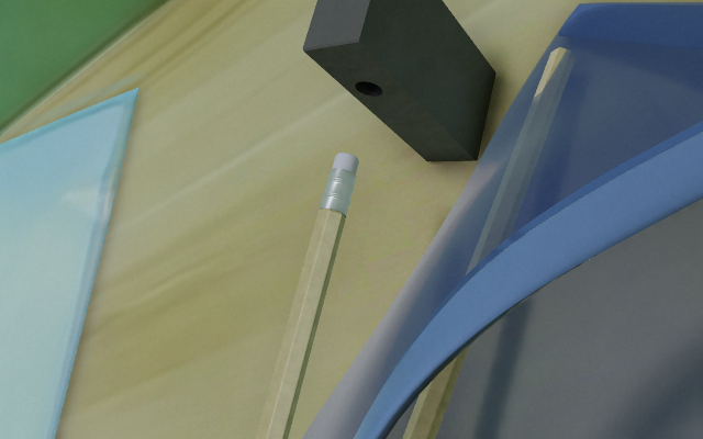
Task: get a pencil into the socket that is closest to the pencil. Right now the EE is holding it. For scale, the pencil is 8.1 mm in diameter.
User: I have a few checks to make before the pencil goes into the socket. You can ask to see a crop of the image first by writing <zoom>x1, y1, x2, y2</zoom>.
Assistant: <zoom>210, 0, 510, 300</zoom>
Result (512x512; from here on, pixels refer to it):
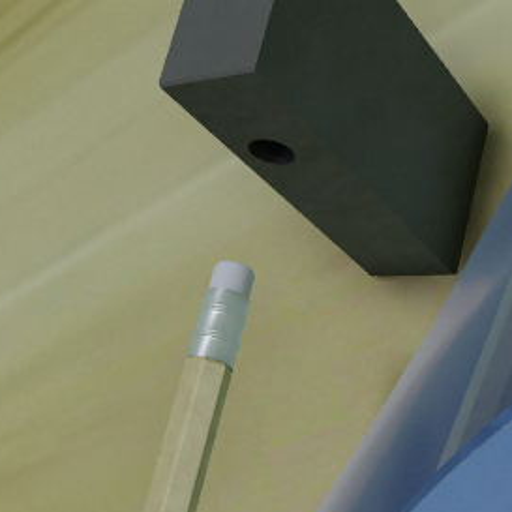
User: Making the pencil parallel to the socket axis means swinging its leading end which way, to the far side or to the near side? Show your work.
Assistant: If it were straight, the pencil would be seen about 70° from end-on
It's seen about 66° from end-on
Its back end leans 70 - 66 = 4° to the near side, so its leading end points to the far side
Answer: Near side
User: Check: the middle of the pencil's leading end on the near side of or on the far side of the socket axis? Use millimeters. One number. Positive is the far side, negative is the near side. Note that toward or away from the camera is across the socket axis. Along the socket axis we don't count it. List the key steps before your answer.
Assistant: Leading end at (235, 268), socket at (271, 152)
Gap along the axis ≈ 25.0 mm
Pushed straight in, it lands at (271, 138)
Its miss has a component of 13.2 px to the near side
Scale that way ≈ 2.61 px/mm
Offset = 13.2 / 2.61 = 5.1 mm
Answer: -5.1
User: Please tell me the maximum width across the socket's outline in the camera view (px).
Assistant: 49
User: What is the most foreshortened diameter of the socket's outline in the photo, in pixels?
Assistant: 22
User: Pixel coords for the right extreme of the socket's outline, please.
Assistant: (295, 158)
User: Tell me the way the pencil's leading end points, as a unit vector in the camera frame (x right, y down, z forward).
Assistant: [0.24, -0.92, 0.32]
